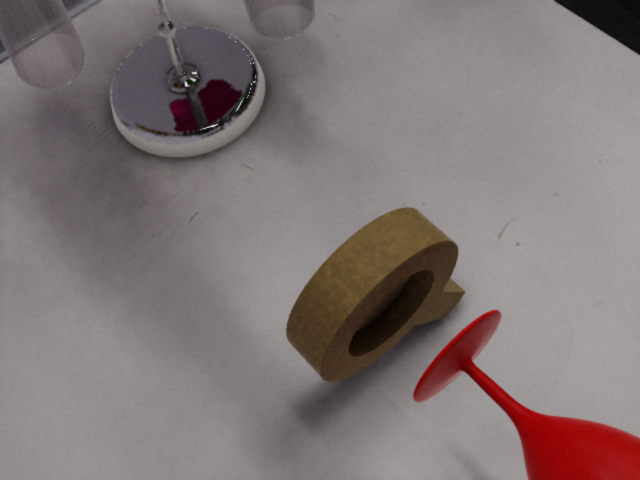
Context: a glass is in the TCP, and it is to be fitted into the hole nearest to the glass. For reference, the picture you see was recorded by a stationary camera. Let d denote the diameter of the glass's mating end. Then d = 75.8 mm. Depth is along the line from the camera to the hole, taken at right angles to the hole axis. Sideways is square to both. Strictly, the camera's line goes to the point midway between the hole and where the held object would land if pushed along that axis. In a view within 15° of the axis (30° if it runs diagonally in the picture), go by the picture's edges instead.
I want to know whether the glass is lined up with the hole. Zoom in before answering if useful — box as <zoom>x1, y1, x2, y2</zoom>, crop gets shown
<zoom>250, 90, 640, 480</zoom>
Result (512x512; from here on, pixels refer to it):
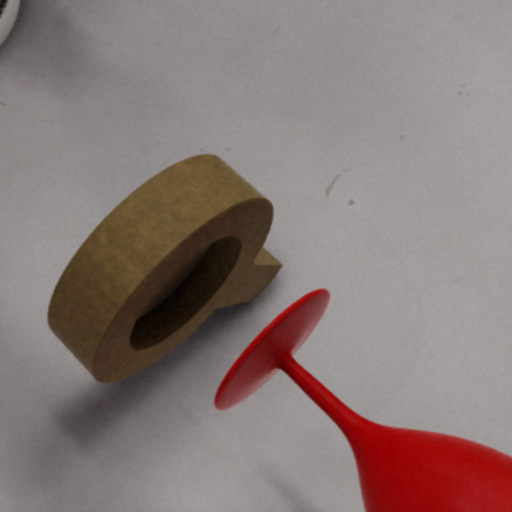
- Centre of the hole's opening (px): [186, 294]
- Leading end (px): [270, 348]
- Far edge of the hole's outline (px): [202, 308]
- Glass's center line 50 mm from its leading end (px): [352, 425]
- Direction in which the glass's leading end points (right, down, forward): [-0.65, -0.62, 0.44]
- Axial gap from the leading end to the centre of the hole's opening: 50.8 mm
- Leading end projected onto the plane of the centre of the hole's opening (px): [195, 276]
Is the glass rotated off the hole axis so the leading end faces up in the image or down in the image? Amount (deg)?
Down, 1°
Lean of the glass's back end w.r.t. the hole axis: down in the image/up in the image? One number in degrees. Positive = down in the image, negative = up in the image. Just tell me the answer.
-1
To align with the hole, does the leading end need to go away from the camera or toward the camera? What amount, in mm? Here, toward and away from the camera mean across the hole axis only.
Can't tell exactly from this view: somewhere between 6.0 mm away and 16.0 mm away. A closer look or another angle would help.
